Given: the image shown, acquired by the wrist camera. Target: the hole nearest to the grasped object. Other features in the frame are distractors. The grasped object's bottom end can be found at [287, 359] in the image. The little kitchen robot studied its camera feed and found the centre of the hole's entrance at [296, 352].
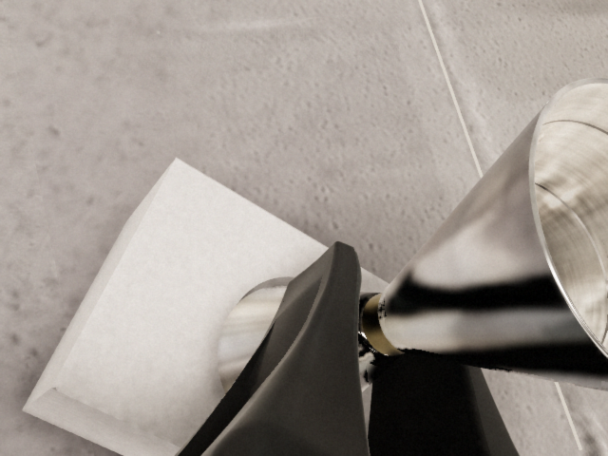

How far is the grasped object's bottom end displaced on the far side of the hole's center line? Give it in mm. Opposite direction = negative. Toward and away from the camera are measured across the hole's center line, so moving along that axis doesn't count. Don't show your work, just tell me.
-4
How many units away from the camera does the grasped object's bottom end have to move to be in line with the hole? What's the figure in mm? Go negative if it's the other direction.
+4
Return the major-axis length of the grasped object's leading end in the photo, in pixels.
153 px
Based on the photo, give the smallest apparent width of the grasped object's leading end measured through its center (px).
133 px
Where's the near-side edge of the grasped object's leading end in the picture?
[221, 383]
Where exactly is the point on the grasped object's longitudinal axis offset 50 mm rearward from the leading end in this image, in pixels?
[392, 322]
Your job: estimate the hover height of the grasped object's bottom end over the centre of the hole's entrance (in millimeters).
2 mm
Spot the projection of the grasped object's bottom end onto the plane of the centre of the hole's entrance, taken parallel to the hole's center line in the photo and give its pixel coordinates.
[284, 360]
